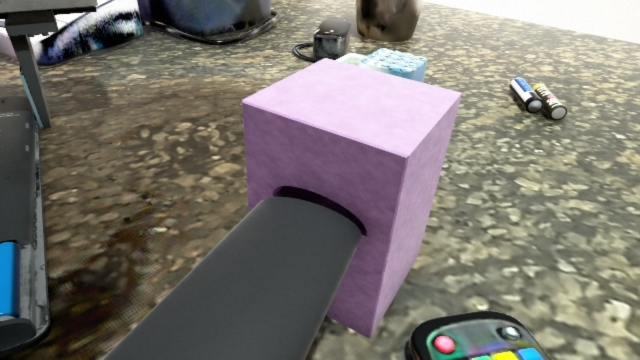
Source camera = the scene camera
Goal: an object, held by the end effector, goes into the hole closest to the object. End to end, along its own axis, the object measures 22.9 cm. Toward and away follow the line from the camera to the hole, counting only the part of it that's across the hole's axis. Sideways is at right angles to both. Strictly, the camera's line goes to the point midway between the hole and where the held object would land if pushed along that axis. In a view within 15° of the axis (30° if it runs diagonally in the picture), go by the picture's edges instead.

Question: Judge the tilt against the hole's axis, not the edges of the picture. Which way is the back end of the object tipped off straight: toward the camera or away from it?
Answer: The back end is tipped toward the camera.
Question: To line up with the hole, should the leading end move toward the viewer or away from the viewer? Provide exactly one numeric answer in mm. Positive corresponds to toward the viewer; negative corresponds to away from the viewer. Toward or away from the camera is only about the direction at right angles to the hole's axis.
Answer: -0.5
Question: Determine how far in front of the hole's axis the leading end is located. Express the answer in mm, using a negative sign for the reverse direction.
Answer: 0.5
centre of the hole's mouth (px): (317, 204)
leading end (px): (309, 212)
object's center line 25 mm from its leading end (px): (278, 252)
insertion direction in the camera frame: [0.52, -0.47, 0.72]
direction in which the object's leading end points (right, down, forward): [0.34, -0.41, 0.85]
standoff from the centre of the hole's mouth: 5.6 mm
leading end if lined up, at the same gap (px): (309, 213)
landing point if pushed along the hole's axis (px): (318, 203)
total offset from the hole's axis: 0.5 mm
